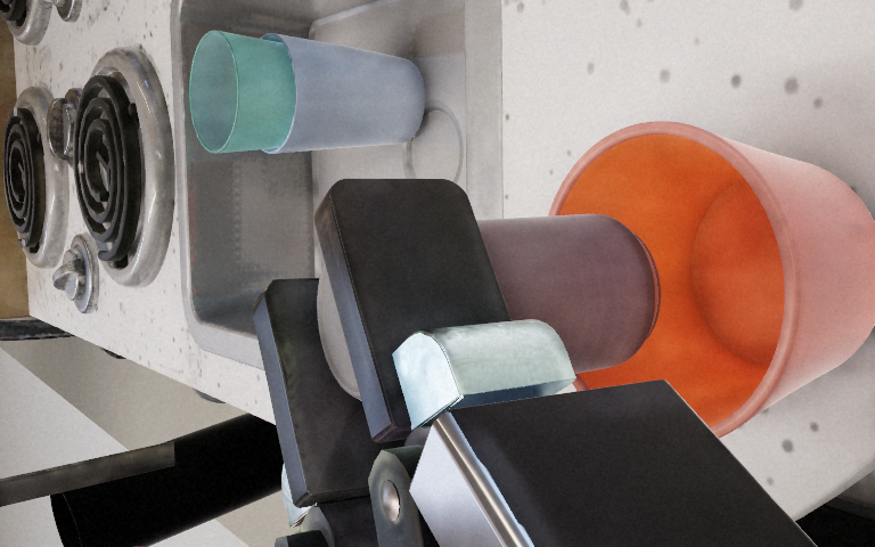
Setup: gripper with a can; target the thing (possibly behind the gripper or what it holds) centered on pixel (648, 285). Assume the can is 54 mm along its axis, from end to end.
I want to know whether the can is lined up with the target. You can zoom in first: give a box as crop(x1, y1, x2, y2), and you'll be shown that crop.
crop(350, 0, 850, 500)
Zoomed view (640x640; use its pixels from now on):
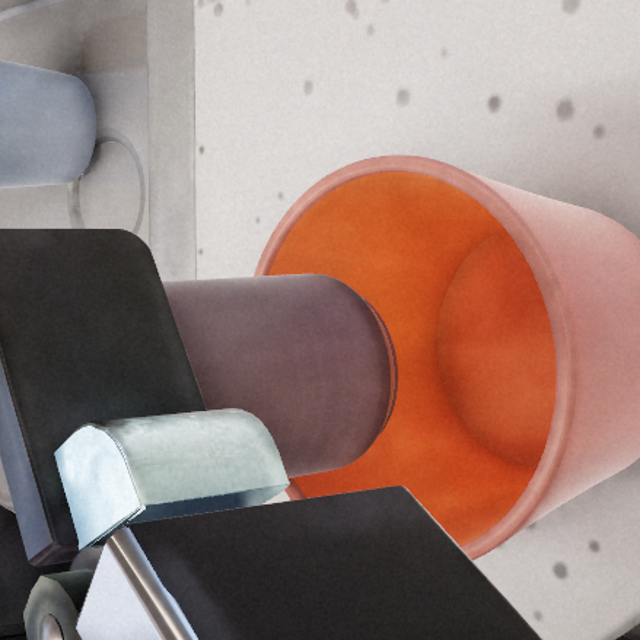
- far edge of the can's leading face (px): (278,376)
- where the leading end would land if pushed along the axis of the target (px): (351,367)
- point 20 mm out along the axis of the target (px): (279,376)
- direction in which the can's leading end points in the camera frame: [0.84, -0.08, 0.54]
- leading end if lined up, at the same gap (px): (366,366)
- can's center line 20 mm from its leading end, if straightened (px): (231,381)
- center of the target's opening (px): (382,364)
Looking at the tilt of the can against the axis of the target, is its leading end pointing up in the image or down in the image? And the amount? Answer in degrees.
0°
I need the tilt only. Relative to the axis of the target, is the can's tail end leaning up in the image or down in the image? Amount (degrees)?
0°
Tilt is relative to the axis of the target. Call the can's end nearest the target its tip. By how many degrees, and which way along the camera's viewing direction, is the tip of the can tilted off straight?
3° toward the camera
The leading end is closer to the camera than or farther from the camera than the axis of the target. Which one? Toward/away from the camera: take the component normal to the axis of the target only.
farther
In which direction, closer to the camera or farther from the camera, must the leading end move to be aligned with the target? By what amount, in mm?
closer, 6 mm
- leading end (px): (335,369)
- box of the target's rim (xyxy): [251, 170, 552, 556]
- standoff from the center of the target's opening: 3 mm
